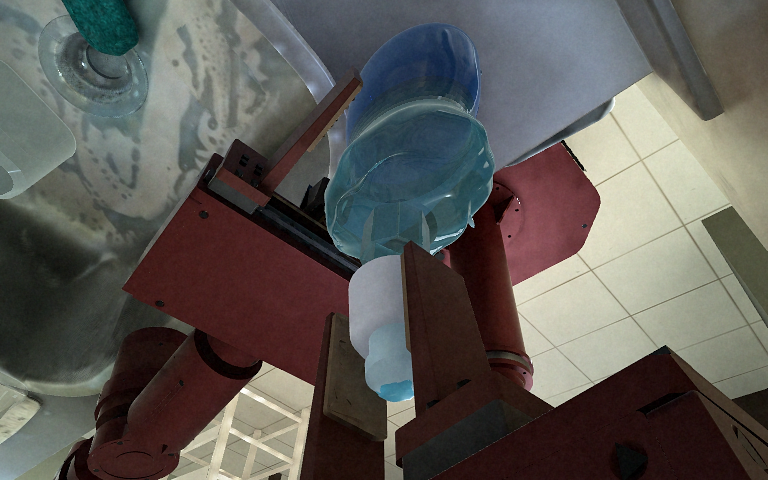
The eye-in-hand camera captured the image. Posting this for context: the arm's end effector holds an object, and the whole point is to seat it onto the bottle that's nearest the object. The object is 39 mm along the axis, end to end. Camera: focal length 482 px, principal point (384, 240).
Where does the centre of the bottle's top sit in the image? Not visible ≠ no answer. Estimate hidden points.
(394, 262)

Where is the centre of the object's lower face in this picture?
(393, 288)

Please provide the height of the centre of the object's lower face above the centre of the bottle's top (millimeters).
12 mm

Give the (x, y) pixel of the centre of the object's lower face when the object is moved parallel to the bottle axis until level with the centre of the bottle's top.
(394, 265)

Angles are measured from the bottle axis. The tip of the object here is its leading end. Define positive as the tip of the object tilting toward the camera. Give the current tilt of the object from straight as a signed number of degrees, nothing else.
-1.9

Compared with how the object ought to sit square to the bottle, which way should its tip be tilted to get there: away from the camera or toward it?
Toward it

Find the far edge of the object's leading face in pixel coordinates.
(391, 319)

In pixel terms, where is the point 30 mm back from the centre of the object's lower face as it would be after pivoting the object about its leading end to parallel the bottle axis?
(389, 361)

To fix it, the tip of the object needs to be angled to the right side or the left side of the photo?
It needs to be angled to the right side.
